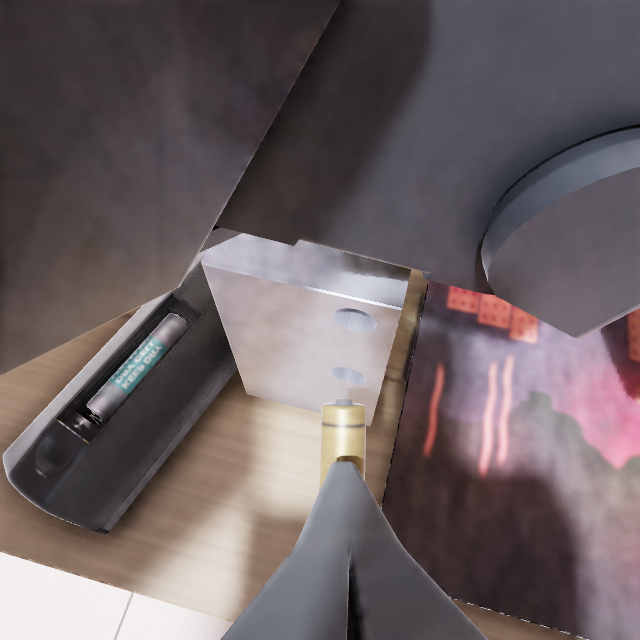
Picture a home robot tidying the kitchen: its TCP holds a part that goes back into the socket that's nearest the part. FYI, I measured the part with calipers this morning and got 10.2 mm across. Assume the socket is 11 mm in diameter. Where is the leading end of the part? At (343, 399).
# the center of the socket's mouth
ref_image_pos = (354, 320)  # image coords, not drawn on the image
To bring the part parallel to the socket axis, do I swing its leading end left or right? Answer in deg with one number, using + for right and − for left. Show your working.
Leading end at (343, 399)
10 mm back along its center line: (342, 443)
If it were straight, that would be at (332, 440)
The difference has a component of 10.8 px right
At about 4.5 px/mm, that's 10.8 / 4.5 = 2.4 mm
Its tail end leans asin(2.4 / 10) = 14° that way, so its leading end points left
=> 14

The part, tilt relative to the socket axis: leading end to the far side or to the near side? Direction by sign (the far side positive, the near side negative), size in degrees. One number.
-25

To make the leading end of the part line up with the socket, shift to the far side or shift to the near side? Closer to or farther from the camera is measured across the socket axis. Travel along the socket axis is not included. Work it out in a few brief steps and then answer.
Leading end at (343, 399), socket at (354, 320)
Gap along the axis ≈ 20.0 mm
Pushed straight in, it lands at (363, 325)
Its miss has a component of 2.0 px to the far side
Scale that way ≈ 1.96 px/mm
Offset = 2.0 / 1.96 = 1.0 mm
=> Near side

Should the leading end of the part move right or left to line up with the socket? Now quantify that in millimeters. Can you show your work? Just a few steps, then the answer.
Leading end at (343, 399), socket at (354, 320)
Gap along the axis ≈ 20.0 mm
Pushed straight in, it lands at (363, 325)
Its miss has a component of 9.6 px right
Scale that way ≈ 4.07 px/mm
Offset = 9.6 / 4.07 = 2.4 mm
=> Left, 2.4 mm

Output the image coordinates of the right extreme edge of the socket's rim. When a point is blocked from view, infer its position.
(376, 326)

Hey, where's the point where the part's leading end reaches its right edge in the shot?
(365, 399)
